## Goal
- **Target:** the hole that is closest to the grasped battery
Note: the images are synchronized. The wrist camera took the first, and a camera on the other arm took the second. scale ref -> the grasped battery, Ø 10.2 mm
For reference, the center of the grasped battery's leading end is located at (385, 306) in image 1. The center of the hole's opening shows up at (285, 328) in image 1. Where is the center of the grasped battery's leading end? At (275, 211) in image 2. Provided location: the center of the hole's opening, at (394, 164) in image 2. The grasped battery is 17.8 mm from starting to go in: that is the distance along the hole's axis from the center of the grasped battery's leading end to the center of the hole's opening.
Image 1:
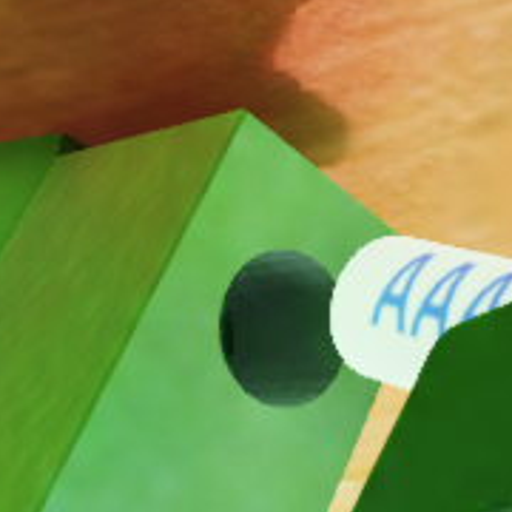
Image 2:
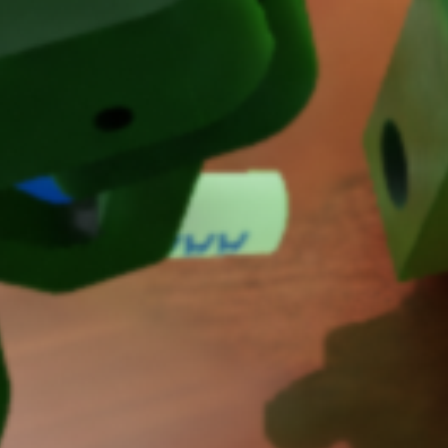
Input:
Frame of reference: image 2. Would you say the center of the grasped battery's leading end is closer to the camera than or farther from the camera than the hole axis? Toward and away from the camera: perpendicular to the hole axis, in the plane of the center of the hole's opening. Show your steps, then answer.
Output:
Image 2: leading end at (275, 211), hole at (394, 164)
Image 1: leading end at (385, 306), hole at (285, 328)
Let g be the gap along the axis, d the offset away from image 2's camera, and s the offset downward in image 2
s ≈ 3.0 mm
In image 2 it looks 16.3 mm out along the axis: 0.96 g + 0.27 d = 16.3
In image 1 it looks 7.2 mm out along the axis: 0.59 g + 0.69 d - 0.42 s = 7.2
Solving: g = 17.8 mm, d = -3.0 mm
Answer: Closer
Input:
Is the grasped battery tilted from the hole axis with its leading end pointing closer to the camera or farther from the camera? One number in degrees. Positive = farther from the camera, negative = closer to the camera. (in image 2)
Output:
10
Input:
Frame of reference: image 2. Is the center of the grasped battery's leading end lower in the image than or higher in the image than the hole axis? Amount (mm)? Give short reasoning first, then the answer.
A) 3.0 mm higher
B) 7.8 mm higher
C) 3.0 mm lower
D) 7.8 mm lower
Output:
Leading end at (275, 211), hole at (394, 164)
Gap along the axis ≈ 17.8 mm
Pushed straight in, it lands at (403, 184)
Its miss has a component of 21.5 px down in the image
Scale that way ≈ 7.28 px/mm
Offset = 21.5 / 7.28 = 3.0 mm
Answer: C
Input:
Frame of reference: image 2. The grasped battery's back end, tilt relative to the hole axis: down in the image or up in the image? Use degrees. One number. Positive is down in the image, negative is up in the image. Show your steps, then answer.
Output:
Leading end at (275, 211)
10 mm back along its center line: (201, 214)
If it were straight, that would be at (198, 228)
The difference has a component of 12.9 px up in the image
At about 7.91 px/mm, that's 12.9 / 7.91 = 1.6 mm
Its back end leans asin(1.6 / 10) = 9° that way, so its leading end points down in the image
Answer: -9
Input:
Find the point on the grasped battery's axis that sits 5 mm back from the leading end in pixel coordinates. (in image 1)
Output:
(429, 318)
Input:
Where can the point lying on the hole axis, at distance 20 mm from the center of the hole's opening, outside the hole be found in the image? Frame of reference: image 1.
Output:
(451, 312)
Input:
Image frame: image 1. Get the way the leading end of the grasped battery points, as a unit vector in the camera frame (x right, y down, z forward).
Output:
[-0.65, -0.08, 0.76]
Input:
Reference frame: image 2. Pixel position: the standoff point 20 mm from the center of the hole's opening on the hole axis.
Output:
(252, 193)
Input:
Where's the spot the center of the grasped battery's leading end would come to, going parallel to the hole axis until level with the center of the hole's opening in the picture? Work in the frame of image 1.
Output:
(241, 320)
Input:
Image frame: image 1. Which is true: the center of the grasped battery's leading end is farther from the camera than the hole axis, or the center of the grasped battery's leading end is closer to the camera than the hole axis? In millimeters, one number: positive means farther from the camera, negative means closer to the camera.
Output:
-4.2
